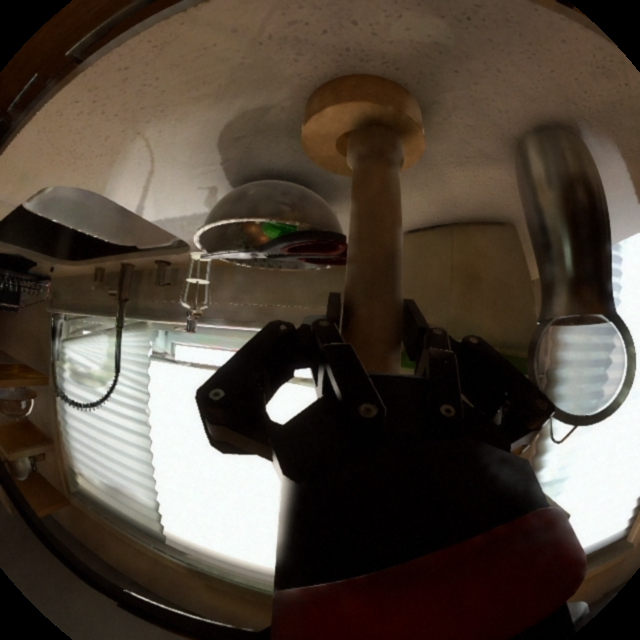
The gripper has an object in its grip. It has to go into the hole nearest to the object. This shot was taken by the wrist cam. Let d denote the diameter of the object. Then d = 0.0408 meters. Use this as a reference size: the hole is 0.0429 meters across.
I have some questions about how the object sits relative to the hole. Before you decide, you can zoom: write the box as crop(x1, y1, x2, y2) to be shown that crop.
crop(220, 60, 520, 360)
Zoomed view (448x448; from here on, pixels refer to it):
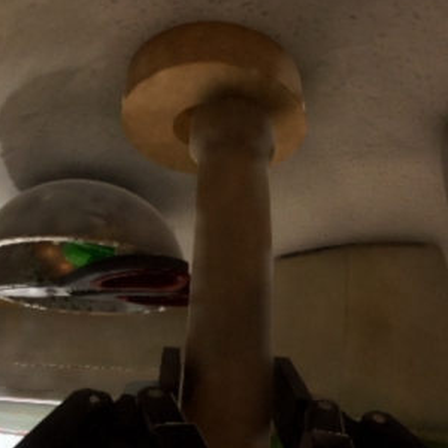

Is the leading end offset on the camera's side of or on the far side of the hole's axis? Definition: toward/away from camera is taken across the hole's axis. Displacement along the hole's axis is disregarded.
Camera's side

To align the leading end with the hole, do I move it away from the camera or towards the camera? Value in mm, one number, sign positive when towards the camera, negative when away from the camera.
-12

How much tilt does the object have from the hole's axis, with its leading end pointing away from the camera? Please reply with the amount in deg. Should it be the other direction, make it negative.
0
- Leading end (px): (231, 123)
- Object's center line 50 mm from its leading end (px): (232, 206)
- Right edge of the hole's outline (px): (254, 130)
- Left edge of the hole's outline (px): (172, 129)
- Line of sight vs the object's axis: 49°
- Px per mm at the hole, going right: 1.9
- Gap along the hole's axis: 6 mm
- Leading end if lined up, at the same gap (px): (213, 136)
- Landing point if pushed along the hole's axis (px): (231, 115)
